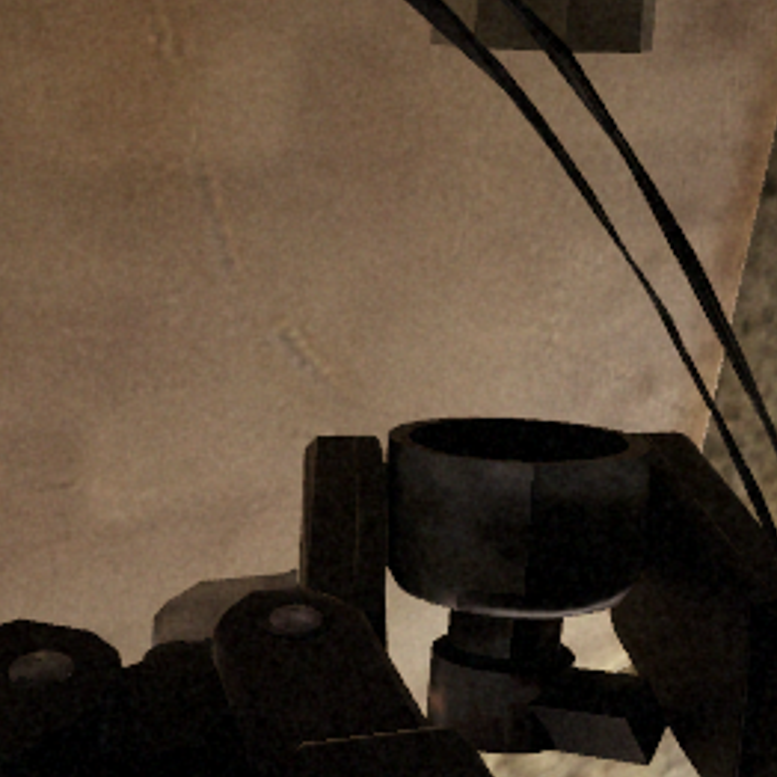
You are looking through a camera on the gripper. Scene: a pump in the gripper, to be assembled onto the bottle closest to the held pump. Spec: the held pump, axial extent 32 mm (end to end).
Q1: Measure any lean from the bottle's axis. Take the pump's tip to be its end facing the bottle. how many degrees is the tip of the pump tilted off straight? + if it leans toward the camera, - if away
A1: -3°
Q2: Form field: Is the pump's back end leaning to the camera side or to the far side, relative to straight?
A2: The back end leans 3° to the camera side.
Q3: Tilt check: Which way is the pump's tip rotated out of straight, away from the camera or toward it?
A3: The tip is rotated 3° away from the camera.
